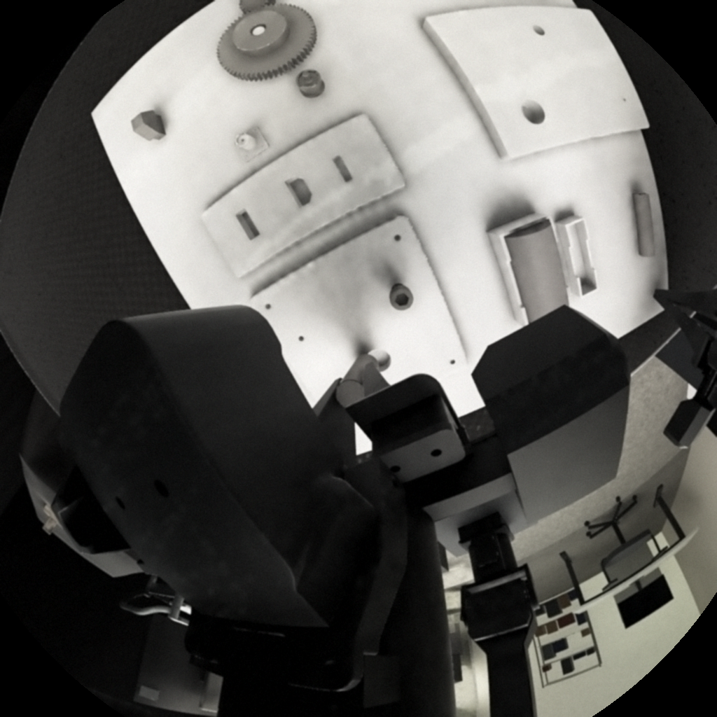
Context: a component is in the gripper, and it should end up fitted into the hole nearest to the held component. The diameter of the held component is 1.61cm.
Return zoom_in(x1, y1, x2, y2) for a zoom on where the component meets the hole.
zoom_in(320, 340, 430, 450)
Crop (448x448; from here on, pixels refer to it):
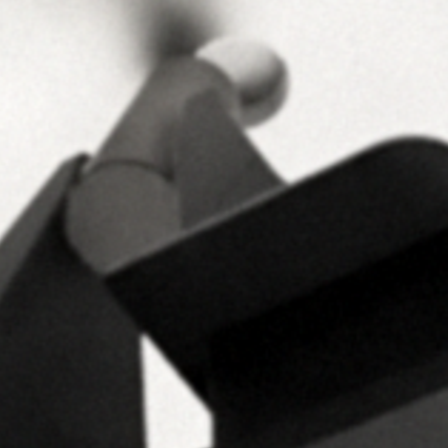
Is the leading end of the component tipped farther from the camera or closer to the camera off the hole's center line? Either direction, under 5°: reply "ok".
Farther
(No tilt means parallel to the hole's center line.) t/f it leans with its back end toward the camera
true
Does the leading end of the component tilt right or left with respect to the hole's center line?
Right
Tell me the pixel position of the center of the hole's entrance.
(237, 84)
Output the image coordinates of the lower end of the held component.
(190, 104)
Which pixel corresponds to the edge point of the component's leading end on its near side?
(190, 55)
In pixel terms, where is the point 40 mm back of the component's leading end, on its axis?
(142, 195)
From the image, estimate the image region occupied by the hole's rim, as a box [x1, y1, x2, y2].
[184, 37, 289, 129]
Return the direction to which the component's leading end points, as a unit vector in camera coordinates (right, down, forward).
[0.18, -0.27, 0.95]
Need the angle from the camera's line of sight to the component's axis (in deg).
19.1°
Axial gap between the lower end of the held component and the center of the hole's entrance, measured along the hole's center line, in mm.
6.7 mm
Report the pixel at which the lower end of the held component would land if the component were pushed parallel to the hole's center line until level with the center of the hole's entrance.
(190, 83)
